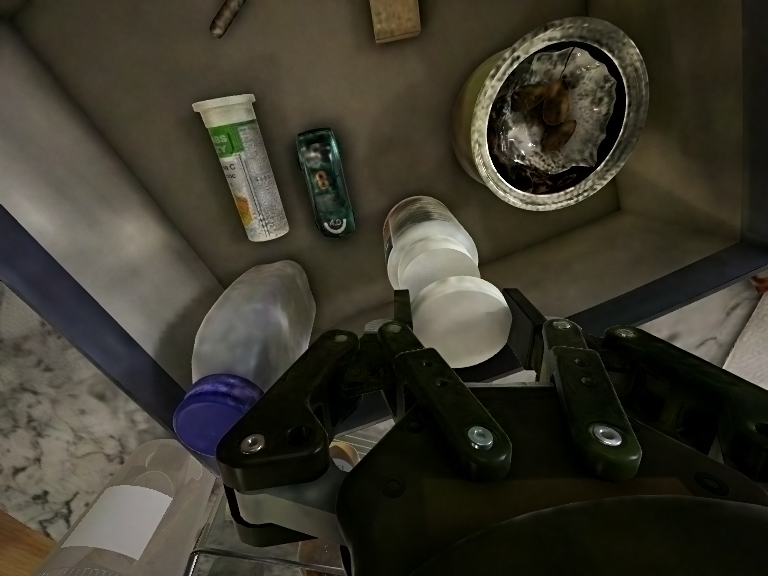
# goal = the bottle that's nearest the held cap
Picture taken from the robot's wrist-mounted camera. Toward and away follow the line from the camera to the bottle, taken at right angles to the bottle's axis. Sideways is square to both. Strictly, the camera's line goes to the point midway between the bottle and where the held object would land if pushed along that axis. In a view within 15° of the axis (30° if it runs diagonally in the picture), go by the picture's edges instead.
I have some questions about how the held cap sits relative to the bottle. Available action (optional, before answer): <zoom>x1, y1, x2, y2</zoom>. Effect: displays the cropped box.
<zoom>370, 210, 540, 380</zoom>
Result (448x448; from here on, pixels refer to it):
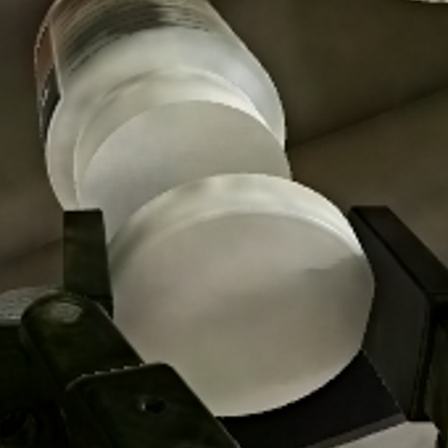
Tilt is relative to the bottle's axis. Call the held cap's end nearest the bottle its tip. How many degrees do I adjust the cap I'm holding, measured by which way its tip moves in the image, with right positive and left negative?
-4°
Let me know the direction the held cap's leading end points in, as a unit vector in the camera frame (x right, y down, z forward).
[0.00, -0.56, 0.83]
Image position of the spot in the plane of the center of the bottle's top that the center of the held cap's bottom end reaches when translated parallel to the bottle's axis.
[207, 236]
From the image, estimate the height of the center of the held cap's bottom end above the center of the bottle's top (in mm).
17.6
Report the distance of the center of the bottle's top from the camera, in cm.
17.8 cm
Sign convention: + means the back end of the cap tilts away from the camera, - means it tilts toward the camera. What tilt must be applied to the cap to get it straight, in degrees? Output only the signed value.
-6
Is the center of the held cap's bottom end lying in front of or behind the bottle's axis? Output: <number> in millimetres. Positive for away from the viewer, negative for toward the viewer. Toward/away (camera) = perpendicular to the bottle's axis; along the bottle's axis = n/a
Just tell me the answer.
9.1
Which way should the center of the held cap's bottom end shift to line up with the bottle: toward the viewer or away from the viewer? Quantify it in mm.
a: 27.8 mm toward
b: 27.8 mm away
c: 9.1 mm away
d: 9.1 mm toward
d
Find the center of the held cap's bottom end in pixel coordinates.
[226, 283]
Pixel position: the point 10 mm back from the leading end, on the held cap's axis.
[236, 320]
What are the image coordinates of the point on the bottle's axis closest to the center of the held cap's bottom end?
[203, 245]
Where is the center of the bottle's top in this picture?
[185, 200]
